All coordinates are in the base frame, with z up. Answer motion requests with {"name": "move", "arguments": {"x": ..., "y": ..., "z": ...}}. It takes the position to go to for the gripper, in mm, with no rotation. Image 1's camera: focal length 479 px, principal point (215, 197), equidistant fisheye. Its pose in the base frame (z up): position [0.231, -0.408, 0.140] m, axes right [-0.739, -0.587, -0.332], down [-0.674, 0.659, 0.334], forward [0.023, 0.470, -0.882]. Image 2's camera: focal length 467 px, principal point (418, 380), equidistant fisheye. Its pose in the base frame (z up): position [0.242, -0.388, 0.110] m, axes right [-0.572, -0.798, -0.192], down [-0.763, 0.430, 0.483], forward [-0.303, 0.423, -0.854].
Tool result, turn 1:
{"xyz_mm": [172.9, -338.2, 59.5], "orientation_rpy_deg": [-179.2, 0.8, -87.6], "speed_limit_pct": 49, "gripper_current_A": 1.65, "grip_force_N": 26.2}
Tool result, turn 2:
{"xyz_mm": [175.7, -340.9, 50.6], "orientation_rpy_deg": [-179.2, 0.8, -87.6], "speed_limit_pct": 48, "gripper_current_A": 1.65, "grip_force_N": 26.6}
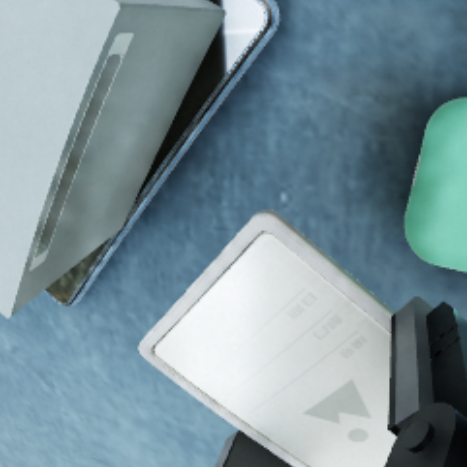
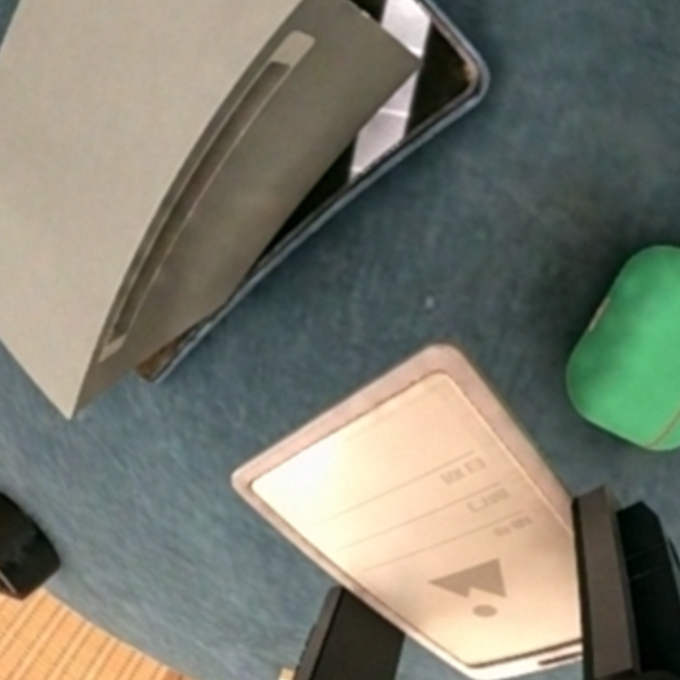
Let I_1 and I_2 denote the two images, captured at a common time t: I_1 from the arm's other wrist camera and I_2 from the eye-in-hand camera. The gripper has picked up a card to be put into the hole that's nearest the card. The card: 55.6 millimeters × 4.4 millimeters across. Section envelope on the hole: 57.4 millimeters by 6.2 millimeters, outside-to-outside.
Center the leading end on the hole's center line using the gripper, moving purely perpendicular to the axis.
{"name": "move", "arguments": {"x": 177.7, "y": -352.3, "z": 54.5}}
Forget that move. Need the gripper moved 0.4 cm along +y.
{"name": "move", "arguments": {"x": 175.7, "y": -336.9, "z": 50.6}}
